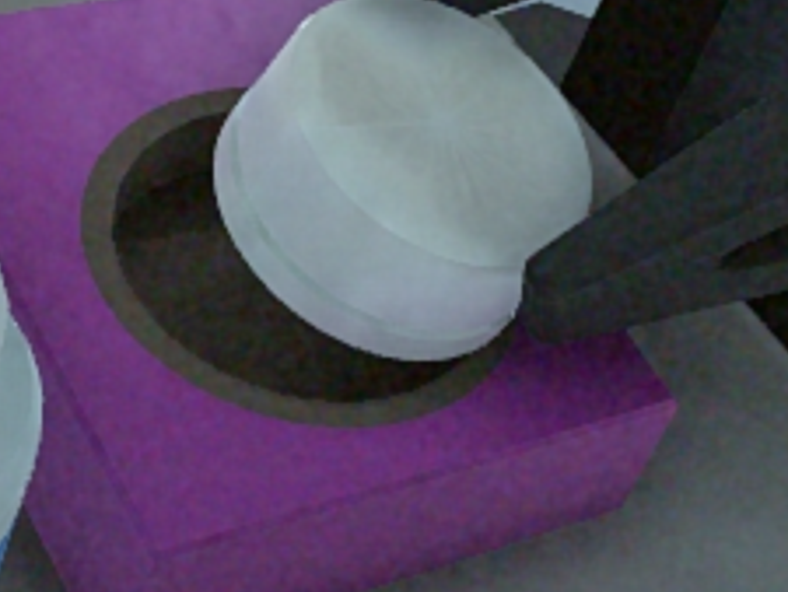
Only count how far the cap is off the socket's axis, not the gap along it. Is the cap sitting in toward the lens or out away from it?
out
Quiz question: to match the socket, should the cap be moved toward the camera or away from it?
Toward it
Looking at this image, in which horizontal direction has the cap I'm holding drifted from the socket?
To the right.
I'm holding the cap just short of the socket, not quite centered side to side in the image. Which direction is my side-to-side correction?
Leftward.
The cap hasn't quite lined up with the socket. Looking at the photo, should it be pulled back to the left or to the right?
It should be pulled back to the left.
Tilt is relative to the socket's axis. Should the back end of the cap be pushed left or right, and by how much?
Left, 12°
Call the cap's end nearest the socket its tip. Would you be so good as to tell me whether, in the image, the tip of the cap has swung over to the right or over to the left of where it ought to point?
It has swung 12° over to the left.
